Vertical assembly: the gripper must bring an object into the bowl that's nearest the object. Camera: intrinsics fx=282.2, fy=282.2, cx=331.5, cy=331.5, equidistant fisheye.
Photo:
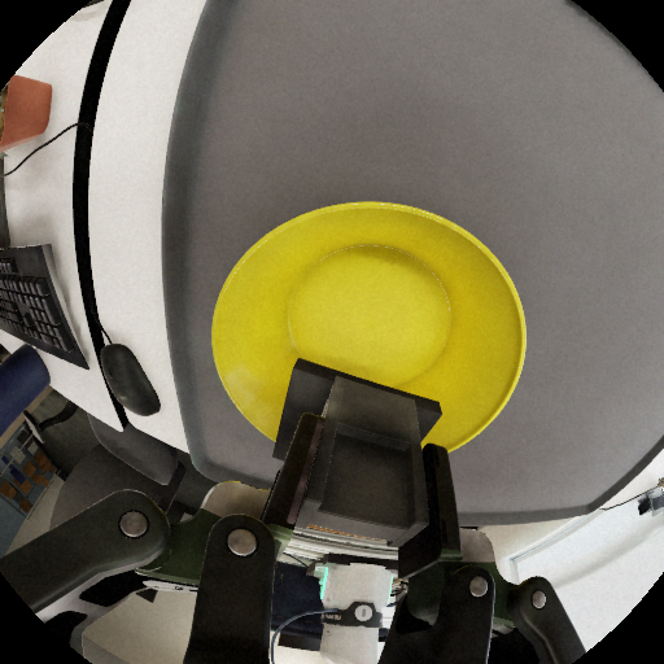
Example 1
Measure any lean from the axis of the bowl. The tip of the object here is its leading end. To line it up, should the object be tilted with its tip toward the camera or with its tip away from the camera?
Tilt it 6° with its tip toward the camera.

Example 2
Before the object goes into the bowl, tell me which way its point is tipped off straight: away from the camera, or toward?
Away

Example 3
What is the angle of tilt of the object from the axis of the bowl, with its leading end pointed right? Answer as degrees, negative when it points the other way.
1

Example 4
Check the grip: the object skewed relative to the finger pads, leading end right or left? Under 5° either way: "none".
none

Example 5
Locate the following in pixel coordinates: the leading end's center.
[347, 433]

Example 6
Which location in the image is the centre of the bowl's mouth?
[368, 380]

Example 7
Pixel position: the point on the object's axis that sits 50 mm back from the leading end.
[329, 538]

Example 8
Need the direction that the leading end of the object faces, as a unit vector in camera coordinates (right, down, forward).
[0.14, -0.41, 0.90]

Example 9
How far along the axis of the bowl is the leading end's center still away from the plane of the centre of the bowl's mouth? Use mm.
37 mm

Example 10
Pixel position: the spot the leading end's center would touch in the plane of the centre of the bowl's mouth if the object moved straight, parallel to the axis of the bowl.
[352, 380]

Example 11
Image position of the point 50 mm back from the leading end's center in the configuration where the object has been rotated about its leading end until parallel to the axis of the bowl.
[332, 543]

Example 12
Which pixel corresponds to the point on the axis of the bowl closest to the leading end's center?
[365, 434]
